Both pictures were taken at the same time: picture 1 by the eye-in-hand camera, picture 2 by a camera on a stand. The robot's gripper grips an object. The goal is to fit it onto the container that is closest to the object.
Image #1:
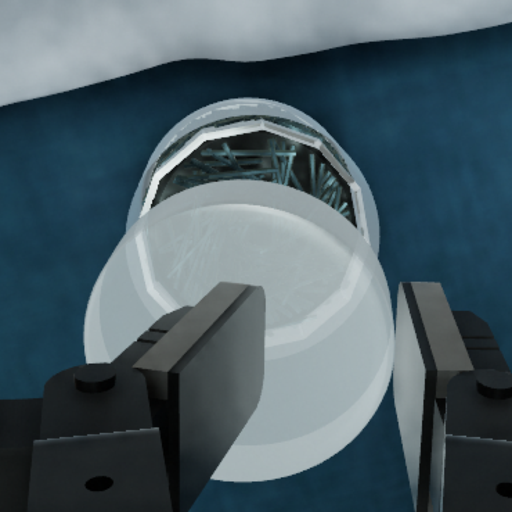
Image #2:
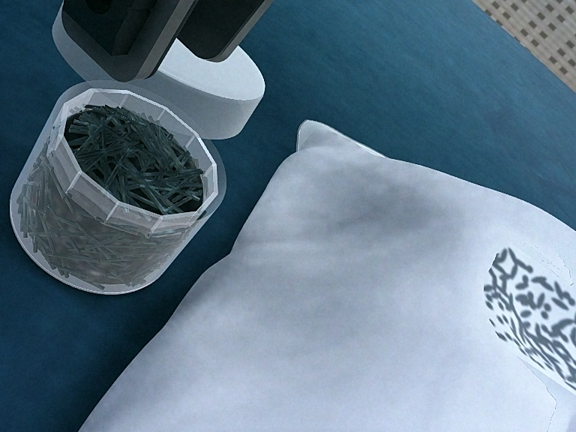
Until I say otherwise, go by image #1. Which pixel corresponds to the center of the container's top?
[254, 239]

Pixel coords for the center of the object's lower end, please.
[246, 318]

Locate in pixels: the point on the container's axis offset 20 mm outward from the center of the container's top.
[259, 267]

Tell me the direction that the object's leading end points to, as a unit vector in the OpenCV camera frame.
[-0.02, -0.30, 0.96]

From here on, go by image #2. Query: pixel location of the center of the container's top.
[144, 150]

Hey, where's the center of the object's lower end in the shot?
[155, 73]

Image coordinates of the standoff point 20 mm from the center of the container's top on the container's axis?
[177, 100]

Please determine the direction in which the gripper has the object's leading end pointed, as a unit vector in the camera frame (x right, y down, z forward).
[-0.53, 0.72, 0.45]

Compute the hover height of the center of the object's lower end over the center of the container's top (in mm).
19.0 mm

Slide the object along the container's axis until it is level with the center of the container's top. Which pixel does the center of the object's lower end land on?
[125, 122]

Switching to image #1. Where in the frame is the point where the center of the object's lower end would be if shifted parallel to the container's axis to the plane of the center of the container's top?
[243, 287]

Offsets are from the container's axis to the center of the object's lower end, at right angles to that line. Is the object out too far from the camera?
Yes

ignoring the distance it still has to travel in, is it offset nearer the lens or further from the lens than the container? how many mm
further from the lens, 9.8 mm

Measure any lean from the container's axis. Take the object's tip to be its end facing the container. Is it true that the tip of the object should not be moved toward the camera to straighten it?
Yes

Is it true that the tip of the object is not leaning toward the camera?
No

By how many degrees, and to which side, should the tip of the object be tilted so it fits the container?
8° to the left
